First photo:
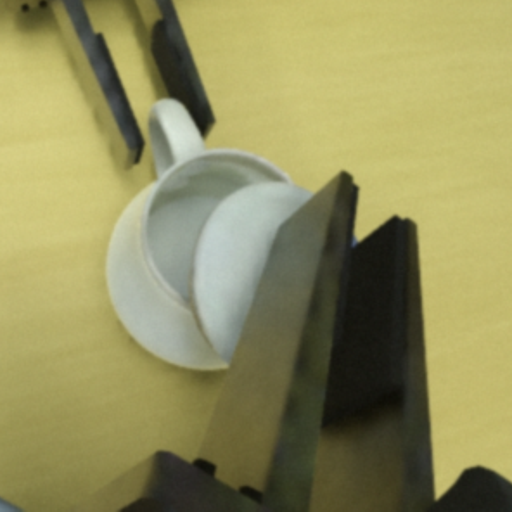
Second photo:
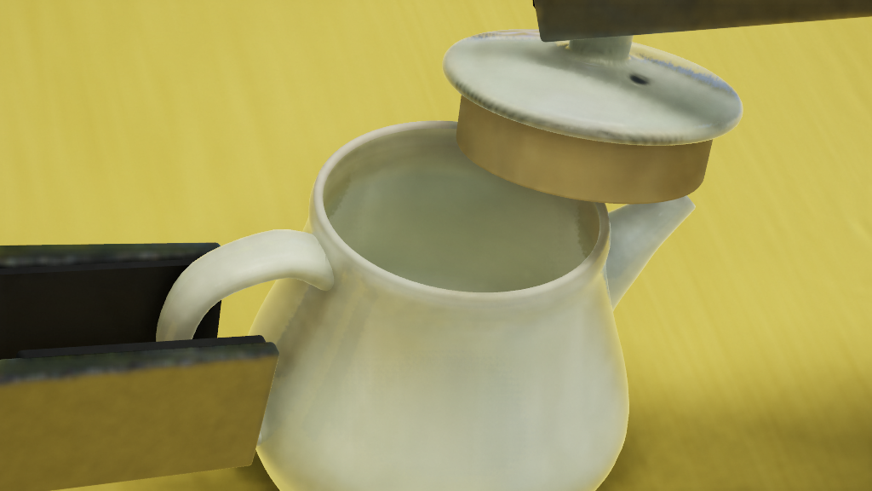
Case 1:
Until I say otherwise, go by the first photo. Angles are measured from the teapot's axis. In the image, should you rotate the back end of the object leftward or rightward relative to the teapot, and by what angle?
Leftward, 15°
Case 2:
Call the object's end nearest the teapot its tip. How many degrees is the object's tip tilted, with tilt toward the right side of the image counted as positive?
-15°
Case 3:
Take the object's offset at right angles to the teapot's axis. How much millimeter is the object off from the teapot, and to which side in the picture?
9.6 mm to the right
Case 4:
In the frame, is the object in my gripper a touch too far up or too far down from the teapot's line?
down
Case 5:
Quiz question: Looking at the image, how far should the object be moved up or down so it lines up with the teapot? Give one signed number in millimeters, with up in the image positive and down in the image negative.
+23.1 mm
